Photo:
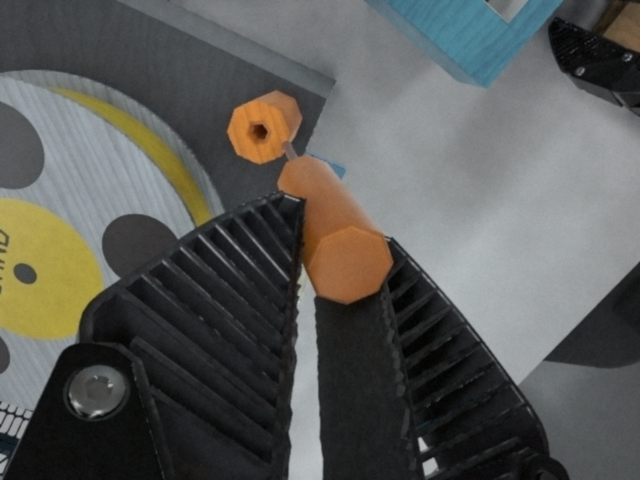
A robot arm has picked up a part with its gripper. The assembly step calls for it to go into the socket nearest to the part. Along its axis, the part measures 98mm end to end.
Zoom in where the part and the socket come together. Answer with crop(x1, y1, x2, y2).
crop(210, 90, 330, 210)
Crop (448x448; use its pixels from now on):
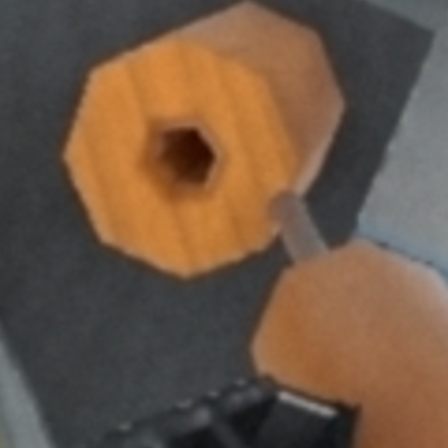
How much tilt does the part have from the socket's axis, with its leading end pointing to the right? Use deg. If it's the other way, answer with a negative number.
-14
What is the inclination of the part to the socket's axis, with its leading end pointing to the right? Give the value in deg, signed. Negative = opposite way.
-14
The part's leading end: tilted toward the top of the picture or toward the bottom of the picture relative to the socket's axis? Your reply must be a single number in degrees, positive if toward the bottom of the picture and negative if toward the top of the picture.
-1
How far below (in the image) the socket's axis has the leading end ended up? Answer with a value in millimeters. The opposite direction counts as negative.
4
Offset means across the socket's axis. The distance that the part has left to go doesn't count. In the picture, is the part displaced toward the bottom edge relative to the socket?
Yes
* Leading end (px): [284, 205]
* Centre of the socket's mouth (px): [181, 159]
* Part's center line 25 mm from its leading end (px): [315, 265]
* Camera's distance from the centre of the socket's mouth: 16.6 cm
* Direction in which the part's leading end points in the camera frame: [-0.18, -0.40, 0.90]
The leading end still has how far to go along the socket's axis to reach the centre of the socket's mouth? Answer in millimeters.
Hard to tell from nearly end-on: probably 0 to 10 mm. A look from the side would settle it.
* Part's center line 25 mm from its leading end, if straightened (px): [244, 261]
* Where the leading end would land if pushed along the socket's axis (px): [288, 199]
